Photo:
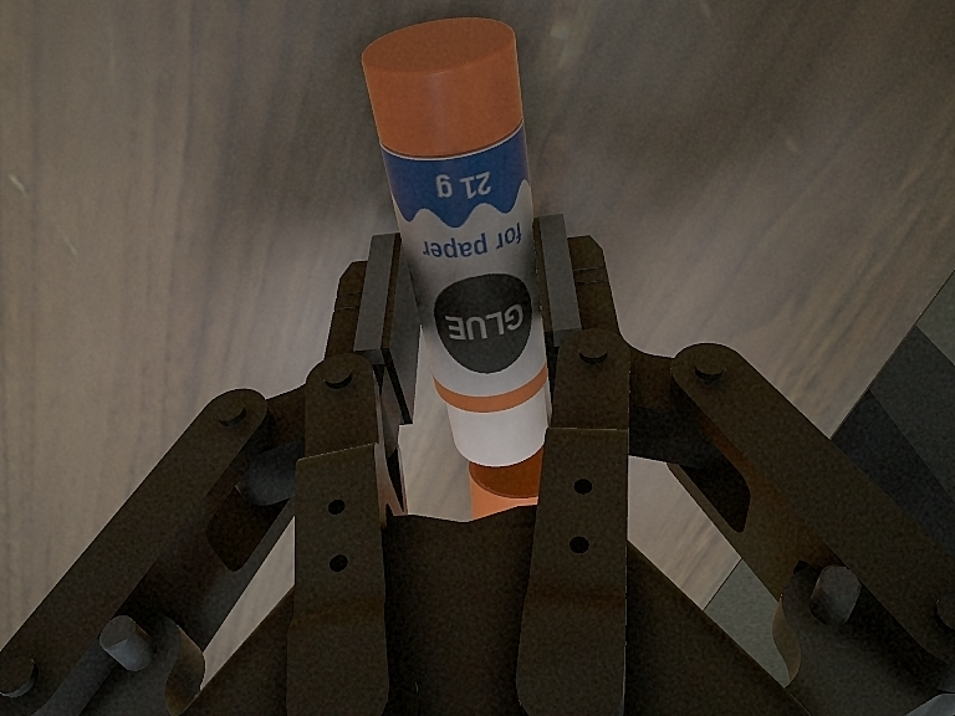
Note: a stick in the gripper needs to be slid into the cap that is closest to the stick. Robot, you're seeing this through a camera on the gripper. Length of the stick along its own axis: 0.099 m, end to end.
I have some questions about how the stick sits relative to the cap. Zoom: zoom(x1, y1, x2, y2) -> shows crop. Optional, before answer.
zoom(210, 90, 710, 590)
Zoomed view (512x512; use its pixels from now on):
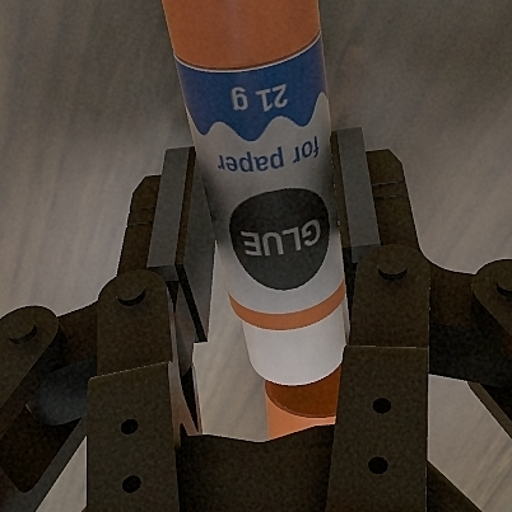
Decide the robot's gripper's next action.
Swing the stick's tail end 5 degrees right and 9 degrees farther from the camera, pivoting on its leading end. Shift the stick 4.8 mm right and 2.8 mm farther from the camera. Then guide it straight in.
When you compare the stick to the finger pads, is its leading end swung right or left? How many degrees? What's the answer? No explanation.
0 degrees
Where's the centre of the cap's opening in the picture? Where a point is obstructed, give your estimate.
[317, 383]
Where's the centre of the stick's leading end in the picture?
[297, 349]
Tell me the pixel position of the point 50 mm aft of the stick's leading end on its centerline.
[270, 185]
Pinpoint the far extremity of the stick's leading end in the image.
[296, 316]
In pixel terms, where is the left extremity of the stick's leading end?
[249, 353]
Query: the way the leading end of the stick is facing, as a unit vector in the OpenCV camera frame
[0.13, 0.76, 0.63]
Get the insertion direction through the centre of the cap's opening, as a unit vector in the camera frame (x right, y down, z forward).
[0.04, 0.86, 0.51]
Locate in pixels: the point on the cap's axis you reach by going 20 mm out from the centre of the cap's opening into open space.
[315, 320]
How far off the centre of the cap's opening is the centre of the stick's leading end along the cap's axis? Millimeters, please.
13.3 mm
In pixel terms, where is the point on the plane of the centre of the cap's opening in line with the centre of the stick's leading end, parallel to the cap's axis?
[299, 390]
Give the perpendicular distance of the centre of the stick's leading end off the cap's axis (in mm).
5.6 mm
